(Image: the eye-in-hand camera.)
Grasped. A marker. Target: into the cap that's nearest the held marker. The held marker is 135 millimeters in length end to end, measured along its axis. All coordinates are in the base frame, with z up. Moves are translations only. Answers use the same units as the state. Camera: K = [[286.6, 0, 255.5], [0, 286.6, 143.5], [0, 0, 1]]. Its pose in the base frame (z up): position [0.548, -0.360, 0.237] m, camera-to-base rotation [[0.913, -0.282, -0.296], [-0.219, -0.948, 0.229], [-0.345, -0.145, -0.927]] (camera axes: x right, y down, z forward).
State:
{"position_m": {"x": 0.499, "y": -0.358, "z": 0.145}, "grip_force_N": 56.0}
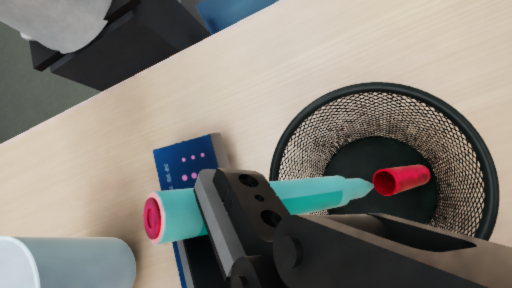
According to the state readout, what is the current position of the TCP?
{"x": 0.499, "y": -0.358, "z": 0.145}
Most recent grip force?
56.0 N
